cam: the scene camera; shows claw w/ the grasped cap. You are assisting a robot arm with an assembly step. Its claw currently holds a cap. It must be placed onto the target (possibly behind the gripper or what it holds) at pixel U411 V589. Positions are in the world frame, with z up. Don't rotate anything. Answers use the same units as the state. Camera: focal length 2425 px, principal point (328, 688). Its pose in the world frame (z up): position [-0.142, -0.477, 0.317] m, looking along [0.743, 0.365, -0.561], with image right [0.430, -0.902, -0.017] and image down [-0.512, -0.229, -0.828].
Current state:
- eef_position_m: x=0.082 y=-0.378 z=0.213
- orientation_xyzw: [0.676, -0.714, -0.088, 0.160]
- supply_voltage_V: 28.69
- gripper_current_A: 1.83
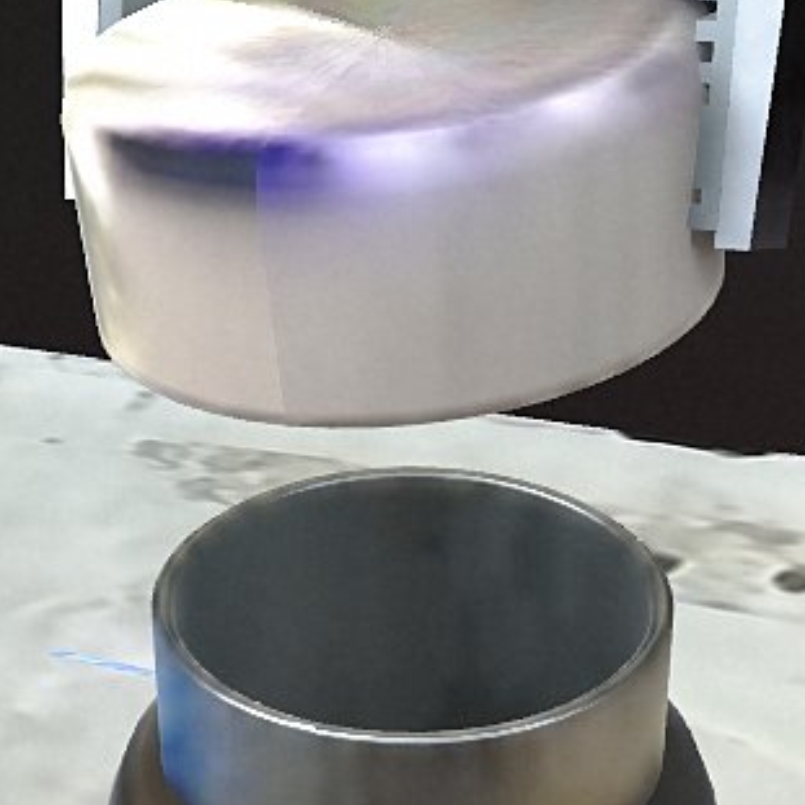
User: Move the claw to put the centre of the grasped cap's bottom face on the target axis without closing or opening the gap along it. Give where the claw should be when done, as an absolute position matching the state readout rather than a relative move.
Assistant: x=0.073 y=-0.382 z=0.213
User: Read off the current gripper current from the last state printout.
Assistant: 1.83 A
